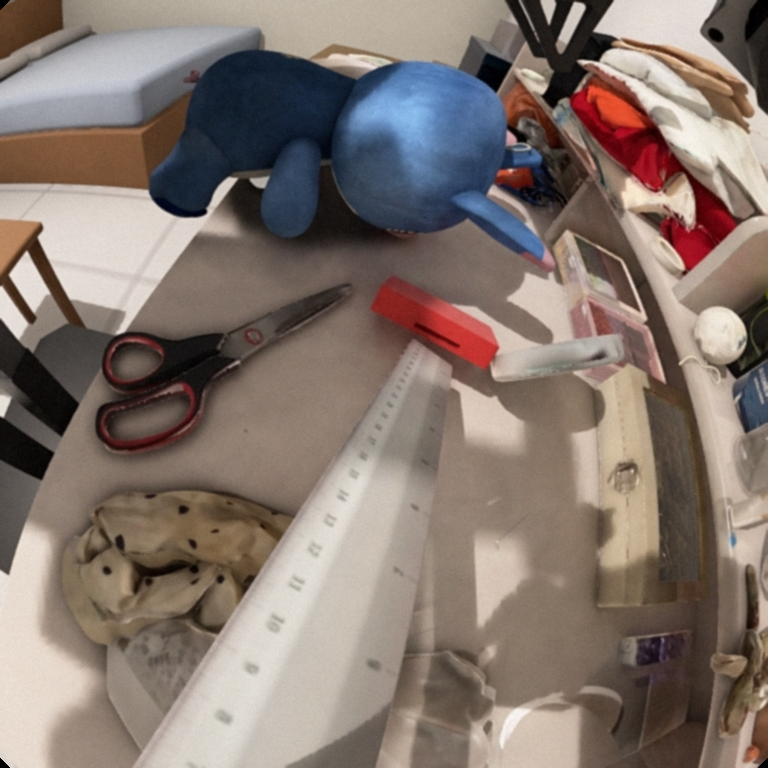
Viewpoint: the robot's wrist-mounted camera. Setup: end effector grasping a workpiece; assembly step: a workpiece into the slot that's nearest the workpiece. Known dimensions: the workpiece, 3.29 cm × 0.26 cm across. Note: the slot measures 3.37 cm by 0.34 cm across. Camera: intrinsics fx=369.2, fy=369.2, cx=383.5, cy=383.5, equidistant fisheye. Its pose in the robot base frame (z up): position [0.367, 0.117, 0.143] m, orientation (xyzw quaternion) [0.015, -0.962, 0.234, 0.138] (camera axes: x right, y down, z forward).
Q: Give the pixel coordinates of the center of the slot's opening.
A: (437, 335)

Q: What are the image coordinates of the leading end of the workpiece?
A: (431, 353)

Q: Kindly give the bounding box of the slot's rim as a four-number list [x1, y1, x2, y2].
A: [413, 321, 460, 349]

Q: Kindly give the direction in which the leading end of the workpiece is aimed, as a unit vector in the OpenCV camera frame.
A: [0.21, -0.33, 0.92]

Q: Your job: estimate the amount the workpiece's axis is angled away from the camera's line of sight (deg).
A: 15°

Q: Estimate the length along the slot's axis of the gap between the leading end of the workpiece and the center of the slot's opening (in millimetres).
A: 2 mm

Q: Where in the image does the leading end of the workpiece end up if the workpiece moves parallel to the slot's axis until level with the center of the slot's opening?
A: (431, 352)

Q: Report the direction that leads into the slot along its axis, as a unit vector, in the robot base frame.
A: [-0.35, -0.76, -0.54]

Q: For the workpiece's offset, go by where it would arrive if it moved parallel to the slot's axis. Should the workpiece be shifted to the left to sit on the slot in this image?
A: No

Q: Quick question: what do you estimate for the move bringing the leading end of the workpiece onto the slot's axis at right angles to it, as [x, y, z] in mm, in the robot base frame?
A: [-0.4, -7.0, 10.1]

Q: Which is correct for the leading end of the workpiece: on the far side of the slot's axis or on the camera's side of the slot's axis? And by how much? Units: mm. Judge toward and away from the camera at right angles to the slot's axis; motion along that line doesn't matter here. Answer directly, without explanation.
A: Far side, 12 mm

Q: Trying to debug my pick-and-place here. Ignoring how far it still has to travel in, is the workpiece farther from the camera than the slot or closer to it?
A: Farther

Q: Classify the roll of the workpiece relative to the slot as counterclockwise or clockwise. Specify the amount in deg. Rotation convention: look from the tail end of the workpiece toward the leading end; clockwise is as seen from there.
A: Clockwise, 7°

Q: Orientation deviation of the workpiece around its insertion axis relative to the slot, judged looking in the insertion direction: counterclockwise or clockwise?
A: clockwise

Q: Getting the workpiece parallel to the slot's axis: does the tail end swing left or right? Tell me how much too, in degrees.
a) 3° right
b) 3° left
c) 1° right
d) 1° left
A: a

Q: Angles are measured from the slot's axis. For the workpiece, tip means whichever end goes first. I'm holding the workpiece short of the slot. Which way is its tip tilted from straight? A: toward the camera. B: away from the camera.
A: B

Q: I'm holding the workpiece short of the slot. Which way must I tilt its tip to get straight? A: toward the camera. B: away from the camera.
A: A
